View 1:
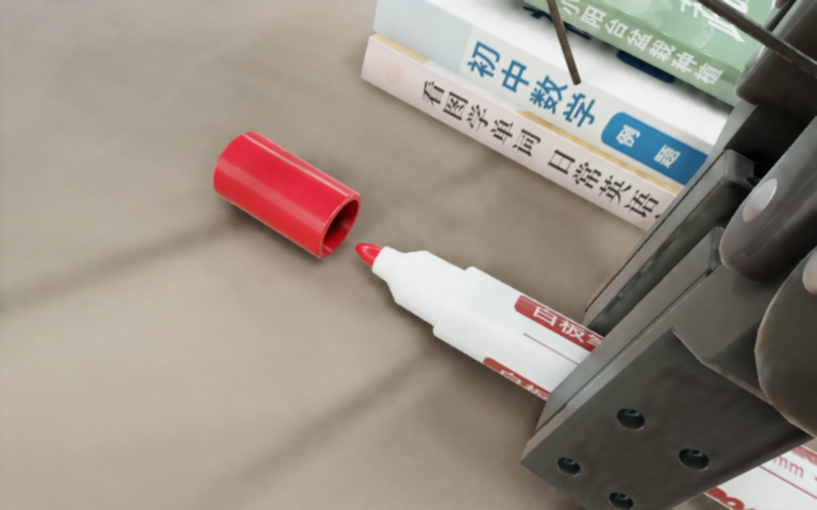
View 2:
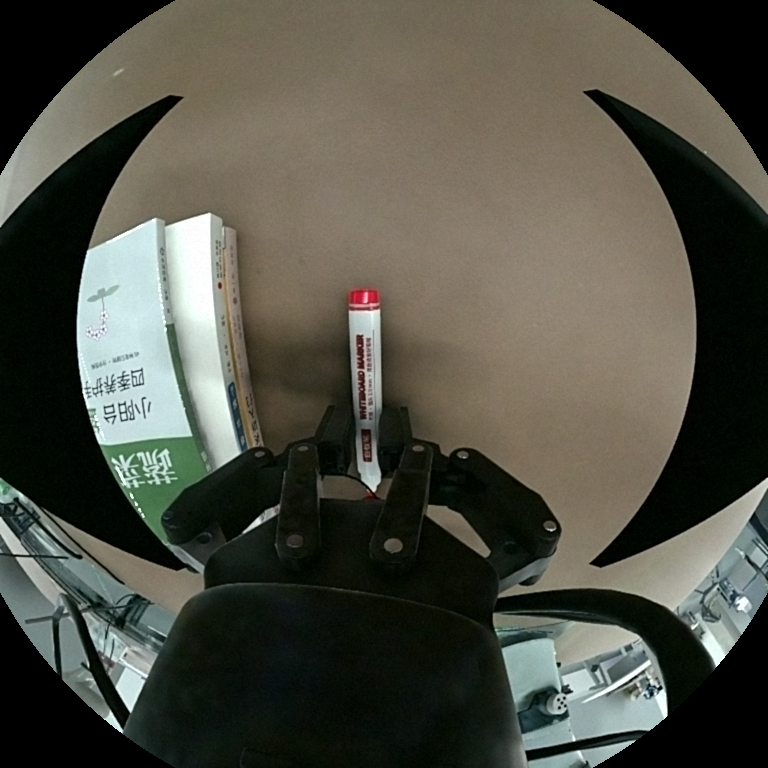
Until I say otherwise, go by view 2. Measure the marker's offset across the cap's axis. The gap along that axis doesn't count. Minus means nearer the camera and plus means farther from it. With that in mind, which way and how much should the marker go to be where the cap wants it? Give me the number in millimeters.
-2.1 mm

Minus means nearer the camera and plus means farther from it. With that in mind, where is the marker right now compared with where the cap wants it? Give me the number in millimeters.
+2.1 mm

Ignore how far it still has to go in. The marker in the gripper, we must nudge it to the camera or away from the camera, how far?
To the camera, 2.1 mm.

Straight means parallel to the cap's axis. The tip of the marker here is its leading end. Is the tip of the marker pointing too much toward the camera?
No
